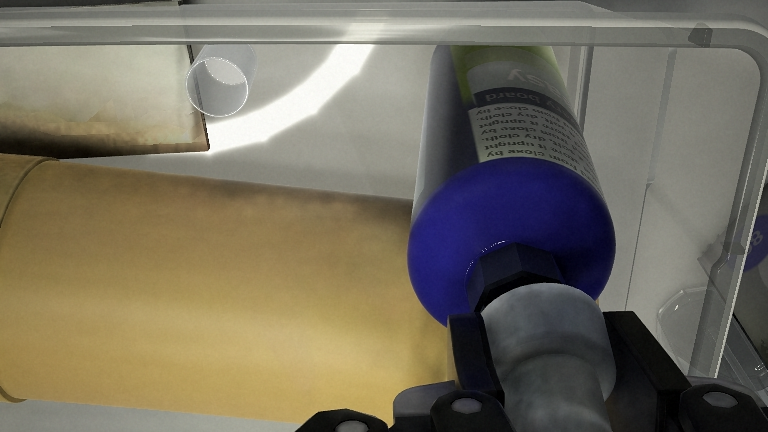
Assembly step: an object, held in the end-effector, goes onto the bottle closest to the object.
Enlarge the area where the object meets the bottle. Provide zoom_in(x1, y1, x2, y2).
zoom_in(410, 162, 680, 432)
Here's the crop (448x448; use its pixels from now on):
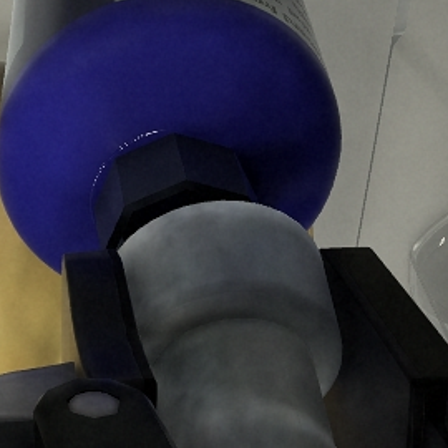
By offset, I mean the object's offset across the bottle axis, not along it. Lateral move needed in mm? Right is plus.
-2.1 mm
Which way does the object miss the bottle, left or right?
right
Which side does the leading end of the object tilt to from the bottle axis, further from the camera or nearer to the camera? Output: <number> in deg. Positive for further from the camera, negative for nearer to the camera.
-6
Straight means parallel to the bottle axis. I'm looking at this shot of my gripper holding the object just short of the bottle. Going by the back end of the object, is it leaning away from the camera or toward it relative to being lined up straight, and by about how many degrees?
Away from the camera, 6°
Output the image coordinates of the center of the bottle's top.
(187, 251)
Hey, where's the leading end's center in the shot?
(212, 282)
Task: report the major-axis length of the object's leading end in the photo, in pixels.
220 px
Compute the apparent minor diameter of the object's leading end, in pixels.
155 px
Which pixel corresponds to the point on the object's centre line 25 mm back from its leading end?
(251, 435)
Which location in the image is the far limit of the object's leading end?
(231, 354)
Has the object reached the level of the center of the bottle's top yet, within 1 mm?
no
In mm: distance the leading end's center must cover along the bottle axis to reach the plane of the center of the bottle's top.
7.3 mm
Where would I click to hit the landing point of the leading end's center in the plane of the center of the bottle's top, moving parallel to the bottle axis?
(202, 248)
